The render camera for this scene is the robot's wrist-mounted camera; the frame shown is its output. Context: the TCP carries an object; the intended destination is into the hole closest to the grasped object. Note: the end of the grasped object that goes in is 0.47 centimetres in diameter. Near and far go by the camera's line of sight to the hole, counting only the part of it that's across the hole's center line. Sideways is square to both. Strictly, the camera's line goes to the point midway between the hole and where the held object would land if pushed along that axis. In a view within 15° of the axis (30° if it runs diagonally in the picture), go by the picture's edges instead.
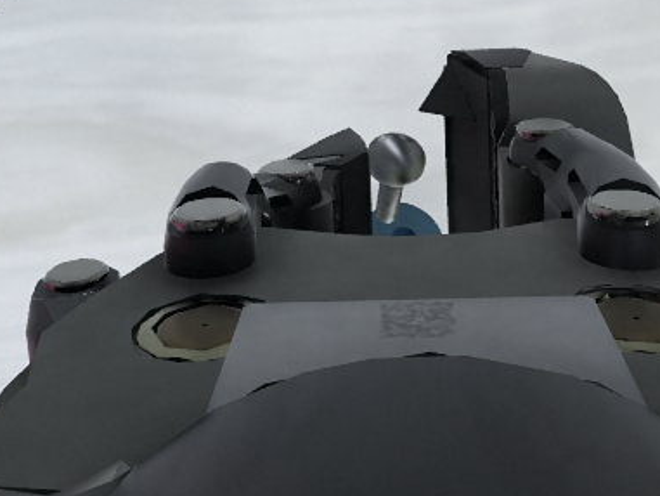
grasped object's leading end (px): (386, 214)
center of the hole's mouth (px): (405, 240)
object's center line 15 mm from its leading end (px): (392, 175)
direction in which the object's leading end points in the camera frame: [-0.05, 0.68, 0.74]
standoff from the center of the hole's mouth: 15 mm
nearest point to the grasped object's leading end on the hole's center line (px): (427, 208)
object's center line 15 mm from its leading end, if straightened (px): (409, 178)
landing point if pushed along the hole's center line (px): (365, 246)

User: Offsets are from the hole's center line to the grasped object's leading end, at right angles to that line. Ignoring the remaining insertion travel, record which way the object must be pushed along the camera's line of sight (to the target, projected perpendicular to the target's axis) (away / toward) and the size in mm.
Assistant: Away, 7 mm

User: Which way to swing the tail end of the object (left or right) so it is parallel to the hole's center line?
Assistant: right
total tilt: 13°
